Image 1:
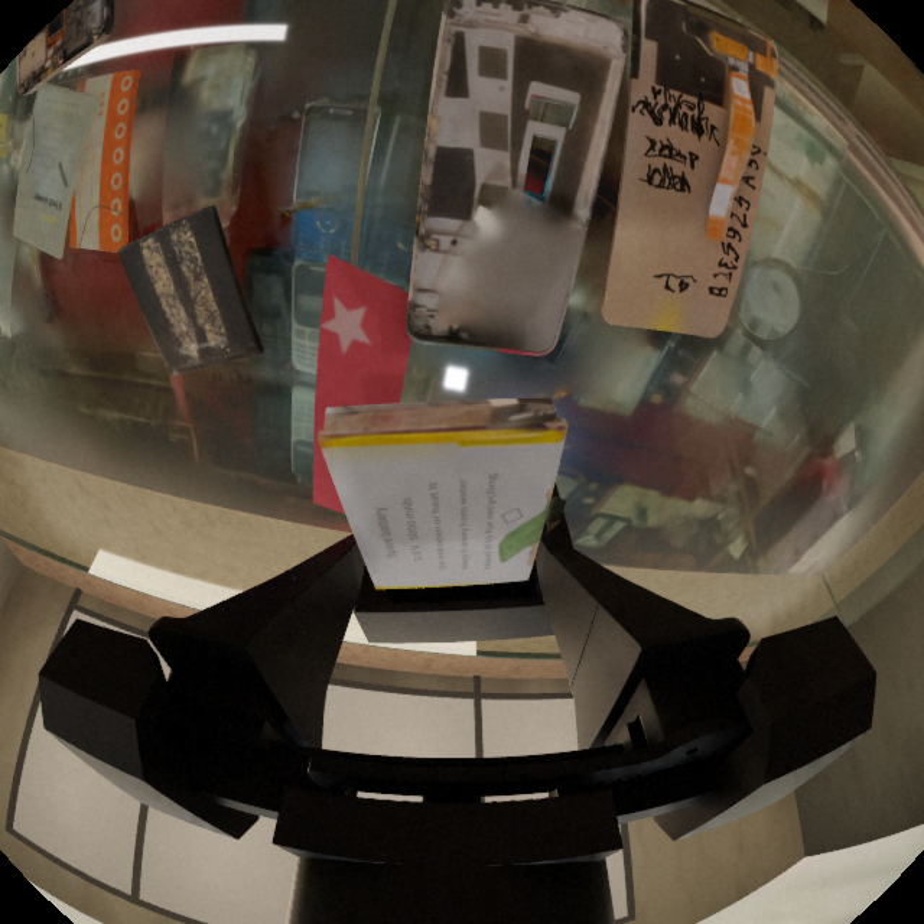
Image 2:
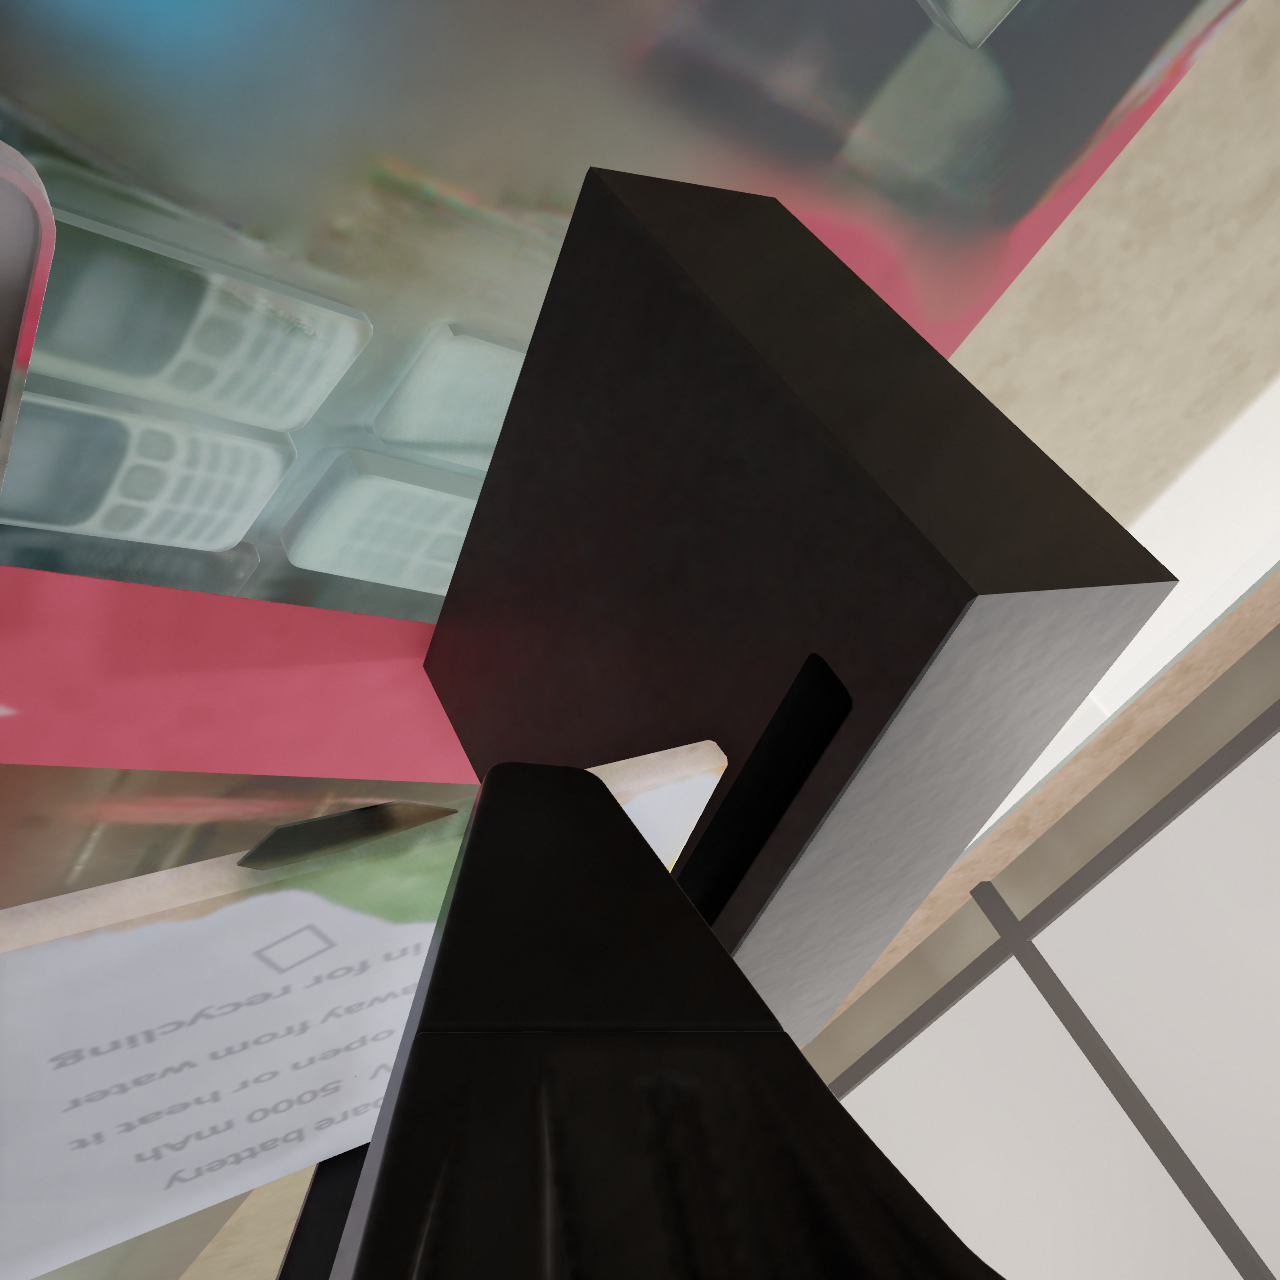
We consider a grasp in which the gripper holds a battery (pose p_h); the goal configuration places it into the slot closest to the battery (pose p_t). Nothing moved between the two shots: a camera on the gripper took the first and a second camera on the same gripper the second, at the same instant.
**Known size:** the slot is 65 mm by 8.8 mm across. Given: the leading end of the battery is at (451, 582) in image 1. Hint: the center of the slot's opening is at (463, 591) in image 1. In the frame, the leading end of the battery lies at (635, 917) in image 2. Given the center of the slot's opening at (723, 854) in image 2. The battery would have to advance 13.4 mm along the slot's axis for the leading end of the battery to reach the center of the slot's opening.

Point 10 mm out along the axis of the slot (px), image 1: (463, 579)
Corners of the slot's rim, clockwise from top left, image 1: (387, 584), (537, 578), (540, 595), (386, 602)
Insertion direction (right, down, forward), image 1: [0.00, 0.73, 0.68]
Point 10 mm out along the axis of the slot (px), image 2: (659, 867)
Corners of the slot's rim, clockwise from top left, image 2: (814, 646), (856, 701), (650, 1021), (623, 969)
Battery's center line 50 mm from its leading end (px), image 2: (229, 1051)
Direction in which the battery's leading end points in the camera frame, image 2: [0.79, -0.13, 0.59]
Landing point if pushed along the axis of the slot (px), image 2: (722, 897)
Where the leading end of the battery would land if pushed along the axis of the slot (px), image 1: (452, 598)

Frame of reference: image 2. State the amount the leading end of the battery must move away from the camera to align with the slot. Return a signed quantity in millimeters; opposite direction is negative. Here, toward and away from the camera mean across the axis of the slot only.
-2.3

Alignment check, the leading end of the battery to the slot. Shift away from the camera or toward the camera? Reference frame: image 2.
Toward

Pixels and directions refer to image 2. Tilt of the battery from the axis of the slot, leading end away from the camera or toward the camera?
Away

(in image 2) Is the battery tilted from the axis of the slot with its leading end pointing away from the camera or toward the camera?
Away

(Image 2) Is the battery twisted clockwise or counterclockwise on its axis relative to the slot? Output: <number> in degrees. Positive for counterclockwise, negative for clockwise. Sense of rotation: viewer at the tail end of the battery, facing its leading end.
+0.8

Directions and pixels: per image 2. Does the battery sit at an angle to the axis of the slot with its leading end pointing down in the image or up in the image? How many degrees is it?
Up, 4.2 degrees

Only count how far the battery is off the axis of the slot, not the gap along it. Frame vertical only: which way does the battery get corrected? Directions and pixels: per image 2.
Toward the top
